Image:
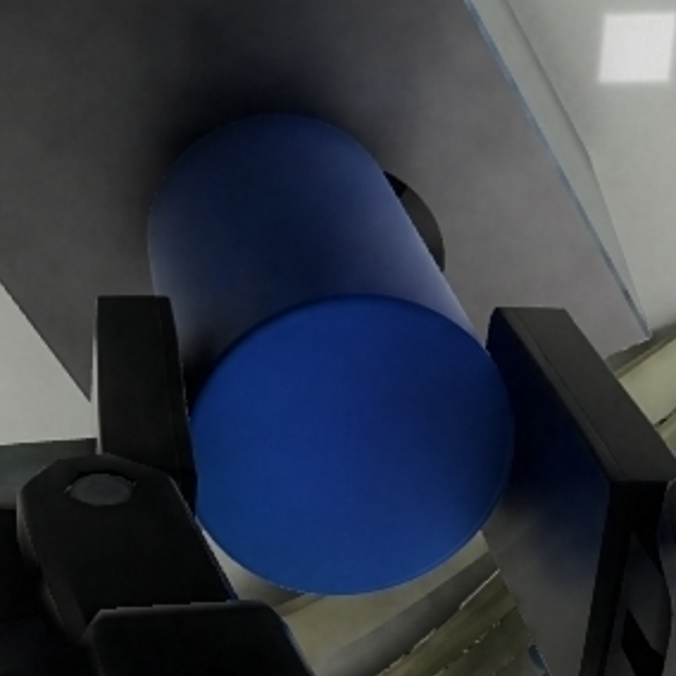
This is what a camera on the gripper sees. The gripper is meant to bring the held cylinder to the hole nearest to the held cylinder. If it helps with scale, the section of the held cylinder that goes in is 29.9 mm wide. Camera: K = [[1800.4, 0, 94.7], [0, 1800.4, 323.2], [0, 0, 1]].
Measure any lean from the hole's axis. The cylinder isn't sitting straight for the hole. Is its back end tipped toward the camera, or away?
Toward
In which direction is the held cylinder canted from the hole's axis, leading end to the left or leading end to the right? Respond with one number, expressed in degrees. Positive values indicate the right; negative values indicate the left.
-5.8
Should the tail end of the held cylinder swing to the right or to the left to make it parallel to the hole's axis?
Left
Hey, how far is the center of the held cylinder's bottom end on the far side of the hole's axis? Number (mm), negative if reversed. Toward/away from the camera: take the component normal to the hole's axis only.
-7.1
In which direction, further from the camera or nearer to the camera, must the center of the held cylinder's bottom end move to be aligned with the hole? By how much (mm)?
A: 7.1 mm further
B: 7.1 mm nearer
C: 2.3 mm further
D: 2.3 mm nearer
A
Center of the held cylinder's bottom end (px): (271, 233)
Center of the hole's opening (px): (318, 267)
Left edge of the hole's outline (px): (193, 275)
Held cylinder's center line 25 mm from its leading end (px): (297, 311)
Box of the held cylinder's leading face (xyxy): [146, 112, 395, 348]
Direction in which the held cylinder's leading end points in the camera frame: [-0.02, -0.38, 0.93]
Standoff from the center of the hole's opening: 3.1 mm
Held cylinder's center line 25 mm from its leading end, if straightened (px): (276, 352)
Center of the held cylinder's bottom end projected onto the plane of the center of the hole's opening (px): (271, 220)
